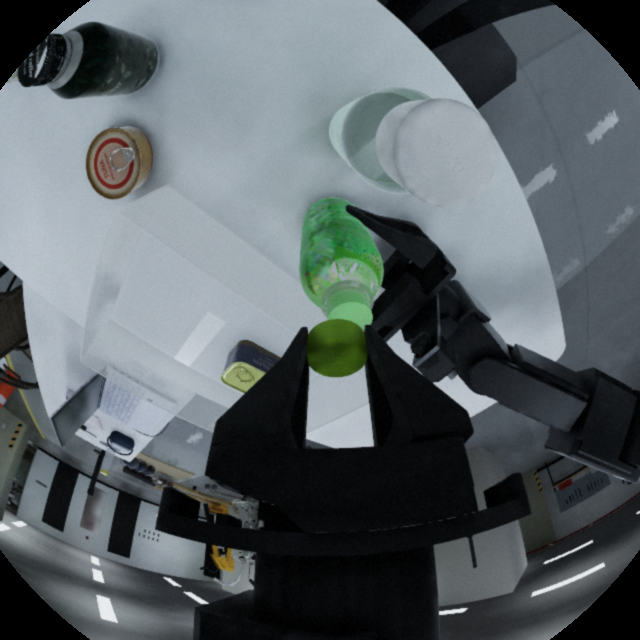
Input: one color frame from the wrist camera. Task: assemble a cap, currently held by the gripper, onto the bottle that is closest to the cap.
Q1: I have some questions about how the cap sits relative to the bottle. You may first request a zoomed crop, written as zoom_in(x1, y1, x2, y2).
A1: zoom_in(240, 250, 390, 400)
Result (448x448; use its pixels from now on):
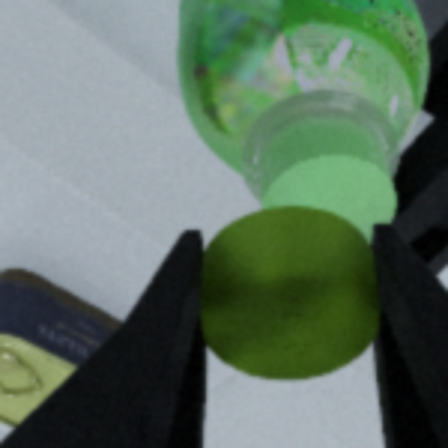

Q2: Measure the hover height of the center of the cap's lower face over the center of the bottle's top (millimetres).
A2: 15 mm

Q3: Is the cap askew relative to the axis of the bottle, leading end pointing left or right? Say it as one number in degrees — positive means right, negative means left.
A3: 1

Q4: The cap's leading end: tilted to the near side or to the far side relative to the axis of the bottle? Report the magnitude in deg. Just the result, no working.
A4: near side, 1°

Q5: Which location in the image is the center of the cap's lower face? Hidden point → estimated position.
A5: (287, 270)

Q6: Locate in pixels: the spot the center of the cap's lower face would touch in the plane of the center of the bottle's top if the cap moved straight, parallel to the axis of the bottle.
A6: (282, 212)

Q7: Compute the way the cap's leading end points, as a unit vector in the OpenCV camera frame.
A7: [-0.01, -0.67, 0.74]

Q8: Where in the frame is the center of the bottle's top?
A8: (329, 209)
